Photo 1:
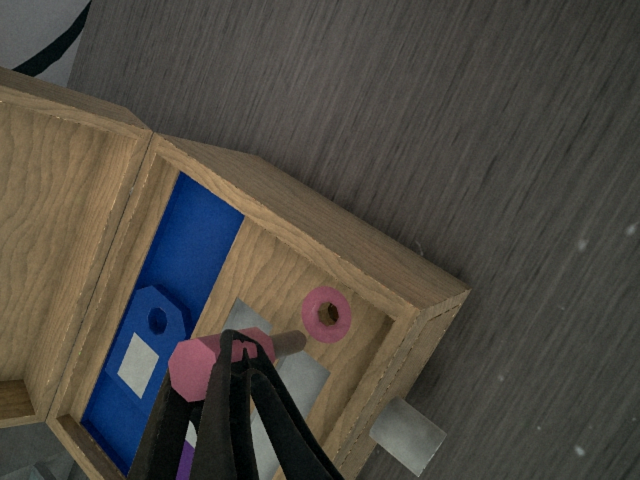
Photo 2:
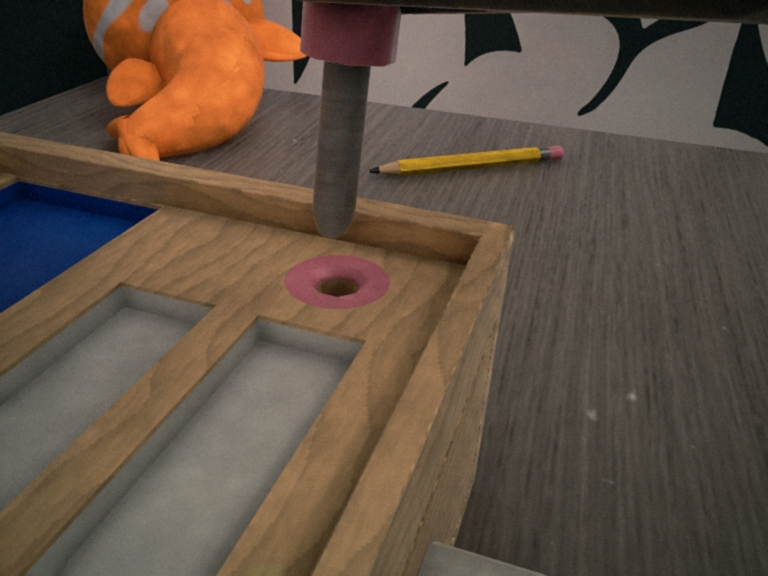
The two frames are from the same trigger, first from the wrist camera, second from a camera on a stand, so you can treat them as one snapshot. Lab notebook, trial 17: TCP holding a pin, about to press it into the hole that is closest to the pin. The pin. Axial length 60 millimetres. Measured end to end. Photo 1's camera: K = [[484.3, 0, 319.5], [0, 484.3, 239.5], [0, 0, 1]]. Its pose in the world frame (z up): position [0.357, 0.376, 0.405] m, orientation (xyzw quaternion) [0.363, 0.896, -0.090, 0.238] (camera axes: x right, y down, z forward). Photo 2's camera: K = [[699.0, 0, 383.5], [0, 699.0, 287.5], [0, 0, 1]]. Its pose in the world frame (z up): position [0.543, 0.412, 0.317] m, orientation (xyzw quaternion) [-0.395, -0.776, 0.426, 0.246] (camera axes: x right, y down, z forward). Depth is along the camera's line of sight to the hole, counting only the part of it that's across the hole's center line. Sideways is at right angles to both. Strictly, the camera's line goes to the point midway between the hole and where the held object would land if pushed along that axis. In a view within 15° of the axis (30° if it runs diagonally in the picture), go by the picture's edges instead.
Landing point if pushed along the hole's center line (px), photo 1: (320, 332)
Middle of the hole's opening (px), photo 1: (325, 314)
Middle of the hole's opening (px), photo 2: (337, 280)
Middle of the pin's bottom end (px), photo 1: (300, 339)
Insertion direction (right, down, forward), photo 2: [-0.05, 0.86, 0.52]

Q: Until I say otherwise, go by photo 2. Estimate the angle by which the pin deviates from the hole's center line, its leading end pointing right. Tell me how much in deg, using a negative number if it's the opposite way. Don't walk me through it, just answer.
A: -4

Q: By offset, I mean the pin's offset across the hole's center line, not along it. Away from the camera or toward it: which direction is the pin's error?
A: Toward the camera.

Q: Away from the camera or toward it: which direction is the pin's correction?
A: Away from the camera.
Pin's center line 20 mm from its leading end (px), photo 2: (341, 128)
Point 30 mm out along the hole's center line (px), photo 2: (339, 142)
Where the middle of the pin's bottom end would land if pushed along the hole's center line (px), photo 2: (331, 298)
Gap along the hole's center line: 14.7 mm
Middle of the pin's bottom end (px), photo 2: (331, 233)
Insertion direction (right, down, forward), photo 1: [0.49, -0.01, 0.87]

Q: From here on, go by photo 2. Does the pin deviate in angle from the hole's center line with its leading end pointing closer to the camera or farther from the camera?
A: Closer

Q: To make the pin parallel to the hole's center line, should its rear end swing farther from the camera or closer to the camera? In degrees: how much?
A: 5° closer
